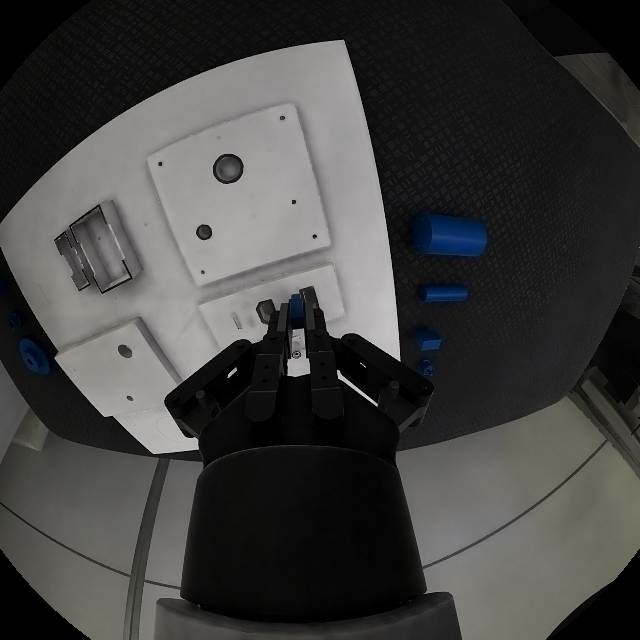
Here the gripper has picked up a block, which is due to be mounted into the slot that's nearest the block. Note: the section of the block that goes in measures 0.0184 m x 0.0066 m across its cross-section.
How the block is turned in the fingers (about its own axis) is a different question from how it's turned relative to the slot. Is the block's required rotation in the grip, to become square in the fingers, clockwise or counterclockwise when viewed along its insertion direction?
Clockwise
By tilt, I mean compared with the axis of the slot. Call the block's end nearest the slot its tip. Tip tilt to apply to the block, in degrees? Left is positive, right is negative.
+5°
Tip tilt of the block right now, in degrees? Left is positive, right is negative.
-5°
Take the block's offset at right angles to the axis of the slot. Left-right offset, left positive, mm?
10.0 mm
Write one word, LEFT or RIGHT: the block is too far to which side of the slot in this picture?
LEFT
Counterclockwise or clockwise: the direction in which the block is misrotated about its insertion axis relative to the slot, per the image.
clockwise
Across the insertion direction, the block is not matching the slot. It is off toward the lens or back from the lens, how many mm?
Toward the lens, 6.3 mm.
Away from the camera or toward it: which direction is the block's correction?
Away from the camera.
